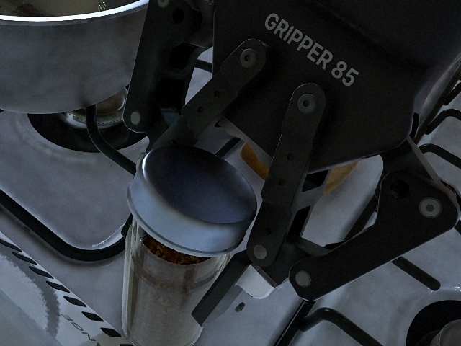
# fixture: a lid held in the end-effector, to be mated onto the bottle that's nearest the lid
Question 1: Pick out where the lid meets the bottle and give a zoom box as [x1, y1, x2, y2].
[90, 110, 270, 290]
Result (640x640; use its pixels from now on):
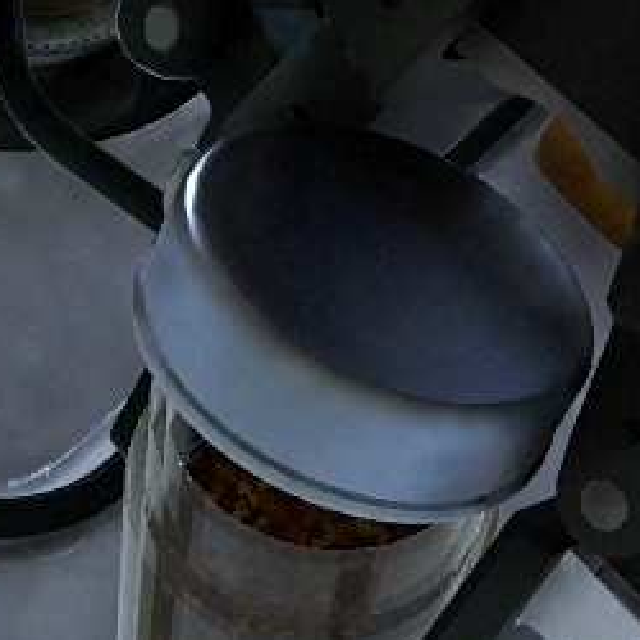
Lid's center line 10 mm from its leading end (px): (384,282)
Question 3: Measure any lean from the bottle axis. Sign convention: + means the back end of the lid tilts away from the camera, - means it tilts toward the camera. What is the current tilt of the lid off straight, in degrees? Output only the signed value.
+16
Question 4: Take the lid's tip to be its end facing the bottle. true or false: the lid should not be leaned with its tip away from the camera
false
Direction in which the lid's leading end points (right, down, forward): [-0.41, 0.75, 0.52]
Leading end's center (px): (347,353)
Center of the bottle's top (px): (333,401)
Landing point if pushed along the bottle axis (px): (336,404)
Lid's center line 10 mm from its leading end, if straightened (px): (360,295)
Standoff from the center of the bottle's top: 9.5 mm
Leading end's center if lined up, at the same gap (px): (344,350)
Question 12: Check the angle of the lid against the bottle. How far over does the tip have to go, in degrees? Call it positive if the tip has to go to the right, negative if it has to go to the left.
+12°
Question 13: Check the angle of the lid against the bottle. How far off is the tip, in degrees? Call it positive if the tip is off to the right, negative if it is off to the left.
-12°
